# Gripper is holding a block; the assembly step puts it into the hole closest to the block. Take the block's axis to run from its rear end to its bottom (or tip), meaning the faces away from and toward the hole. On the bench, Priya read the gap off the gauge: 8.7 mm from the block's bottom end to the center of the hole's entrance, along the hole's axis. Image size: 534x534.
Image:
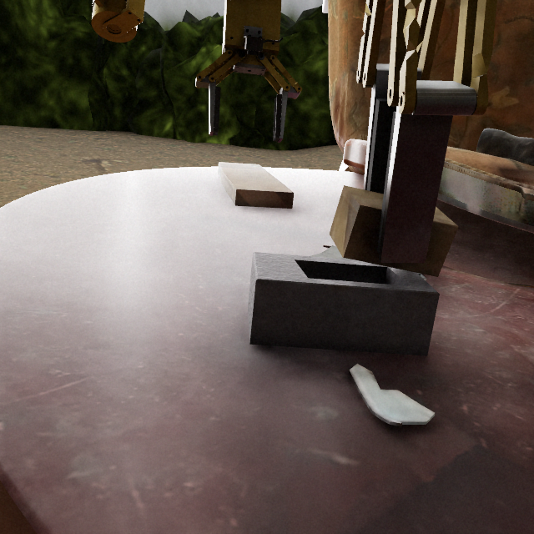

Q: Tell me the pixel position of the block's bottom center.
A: (381, 254)
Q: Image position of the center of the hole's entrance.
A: (350, 272)
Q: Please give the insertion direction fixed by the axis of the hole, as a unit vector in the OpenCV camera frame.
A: [-0.10, 0.95, 0.28]
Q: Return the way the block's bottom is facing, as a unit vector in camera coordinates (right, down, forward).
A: [-0.23, 0.88, 0.42]
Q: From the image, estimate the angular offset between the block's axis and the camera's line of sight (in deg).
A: 70 degrees
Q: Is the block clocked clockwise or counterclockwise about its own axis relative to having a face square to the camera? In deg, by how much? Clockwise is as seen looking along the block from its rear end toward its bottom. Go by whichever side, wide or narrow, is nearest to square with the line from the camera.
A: Counterclockwise, 19 degrees
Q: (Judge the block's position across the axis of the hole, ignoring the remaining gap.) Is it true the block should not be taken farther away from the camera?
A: Yes
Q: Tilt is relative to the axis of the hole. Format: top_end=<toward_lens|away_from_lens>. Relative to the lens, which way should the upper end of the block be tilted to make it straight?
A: top_end=away_from_lens
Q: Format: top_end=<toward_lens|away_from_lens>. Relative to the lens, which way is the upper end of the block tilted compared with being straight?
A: top_end=toward_lens
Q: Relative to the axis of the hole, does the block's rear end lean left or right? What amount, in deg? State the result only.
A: Right, 9 degrees
